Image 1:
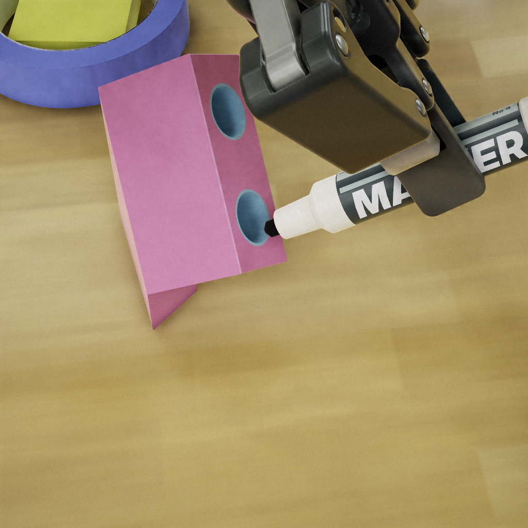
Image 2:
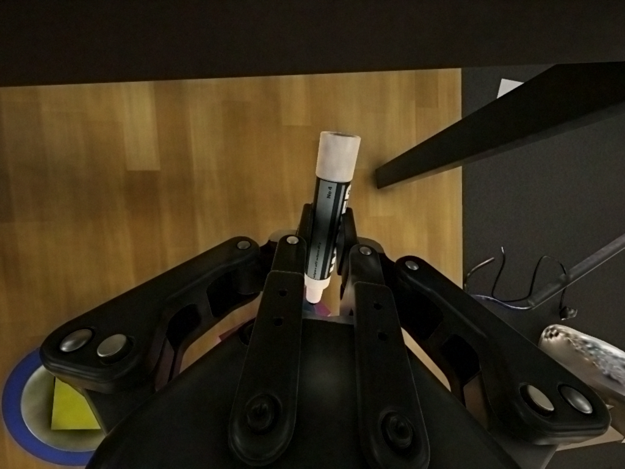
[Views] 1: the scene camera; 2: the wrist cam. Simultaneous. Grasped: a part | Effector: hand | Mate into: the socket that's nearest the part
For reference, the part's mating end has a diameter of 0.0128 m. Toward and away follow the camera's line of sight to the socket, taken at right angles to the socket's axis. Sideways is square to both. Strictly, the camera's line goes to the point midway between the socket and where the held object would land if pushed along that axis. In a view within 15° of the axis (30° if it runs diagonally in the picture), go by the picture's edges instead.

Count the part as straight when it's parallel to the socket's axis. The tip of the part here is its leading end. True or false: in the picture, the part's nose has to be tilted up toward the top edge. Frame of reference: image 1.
True

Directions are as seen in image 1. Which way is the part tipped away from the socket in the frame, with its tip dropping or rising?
dropping

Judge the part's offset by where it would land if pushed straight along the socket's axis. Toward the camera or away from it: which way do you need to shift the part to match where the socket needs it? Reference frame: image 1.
Away

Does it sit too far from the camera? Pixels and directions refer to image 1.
No.

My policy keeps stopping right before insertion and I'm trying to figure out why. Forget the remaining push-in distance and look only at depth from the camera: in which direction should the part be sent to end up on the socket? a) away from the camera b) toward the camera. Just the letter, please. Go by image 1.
a

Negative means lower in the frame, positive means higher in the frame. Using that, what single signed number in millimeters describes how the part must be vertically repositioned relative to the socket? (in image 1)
+5 mm

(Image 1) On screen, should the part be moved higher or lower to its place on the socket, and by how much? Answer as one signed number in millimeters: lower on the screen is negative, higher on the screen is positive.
+5 mm

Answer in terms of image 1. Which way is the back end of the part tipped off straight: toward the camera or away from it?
The back end is tipped away from the camera.

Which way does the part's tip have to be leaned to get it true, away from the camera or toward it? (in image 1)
Away
